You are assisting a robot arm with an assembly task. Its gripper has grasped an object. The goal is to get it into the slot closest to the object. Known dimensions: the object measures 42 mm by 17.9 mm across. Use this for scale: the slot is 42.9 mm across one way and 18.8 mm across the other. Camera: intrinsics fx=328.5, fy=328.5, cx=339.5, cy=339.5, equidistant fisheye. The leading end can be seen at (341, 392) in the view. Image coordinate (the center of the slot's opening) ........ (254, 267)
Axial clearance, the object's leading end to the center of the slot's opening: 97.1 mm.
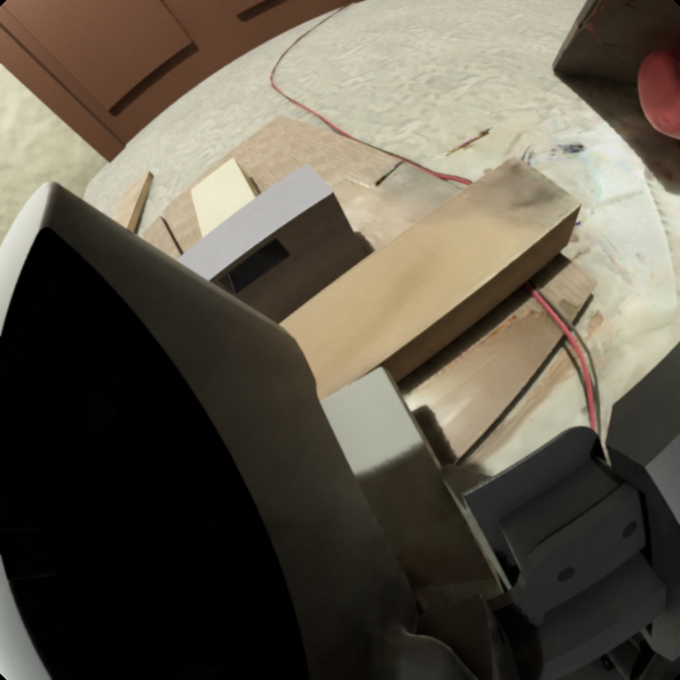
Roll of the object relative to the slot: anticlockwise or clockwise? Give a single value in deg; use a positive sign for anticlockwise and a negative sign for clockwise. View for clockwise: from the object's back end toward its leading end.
1
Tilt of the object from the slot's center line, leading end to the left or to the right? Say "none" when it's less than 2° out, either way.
none
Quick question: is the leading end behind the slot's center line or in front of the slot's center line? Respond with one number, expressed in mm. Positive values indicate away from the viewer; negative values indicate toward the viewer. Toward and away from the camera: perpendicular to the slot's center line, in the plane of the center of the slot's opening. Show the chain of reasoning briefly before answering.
Leading end at (341, 392), slot at (254, 267)
Gap along the axis ≈ 97.1 mm
Pushed straight in, it lands at (266, 248)
Its miss has a component of 11.6 px toward the viewer
Scale that way ≈ 1.23 px/mm
Offset = 11.6 / 1.23 = 9.4 mm
So: -9.4
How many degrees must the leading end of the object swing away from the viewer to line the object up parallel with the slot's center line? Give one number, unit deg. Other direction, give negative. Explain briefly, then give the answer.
If it were straight, the object would be seen about 70° from end-on
It's seen about 82° from end-on
Its back end leans 82 - 70 = 12° away from the viewer, so its leading end points toward the viewer
So: 12
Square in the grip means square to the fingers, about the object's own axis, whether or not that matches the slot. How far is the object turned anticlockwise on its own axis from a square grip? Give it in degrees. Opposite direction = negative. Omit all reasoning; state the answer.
-1
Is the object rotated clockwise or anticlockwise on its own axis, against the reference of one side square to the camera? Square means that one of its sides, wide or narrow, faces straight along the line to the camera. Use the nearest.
anticlockwise
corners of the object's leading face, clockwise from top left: (291, 416), (381, 365), (387, 369), (307, 414)
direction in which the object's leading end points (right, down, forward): [-0.46, -0.84, 0.28]
